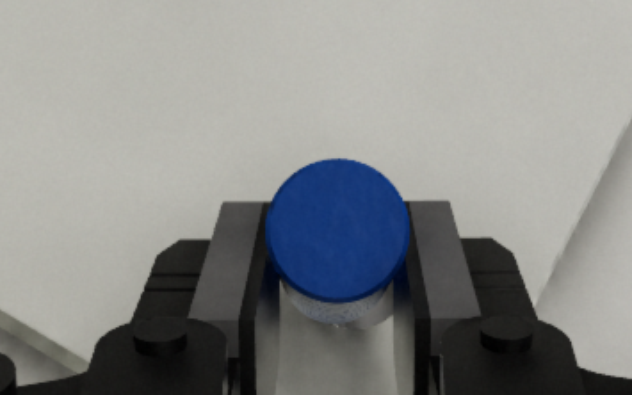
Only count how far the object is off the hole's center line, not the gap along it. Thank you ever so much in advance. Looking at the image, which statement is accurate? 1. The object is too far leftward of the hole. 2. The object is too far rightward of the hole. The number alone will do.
1

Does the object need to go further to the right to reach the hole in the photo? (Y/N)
Y

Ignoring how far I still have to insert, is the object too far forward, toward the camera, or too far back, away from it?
It's too far forward.

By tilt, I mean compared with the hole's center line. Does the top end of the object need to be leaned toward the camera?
No

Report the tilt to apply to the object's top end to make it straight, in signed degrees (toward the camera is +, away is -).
-16°
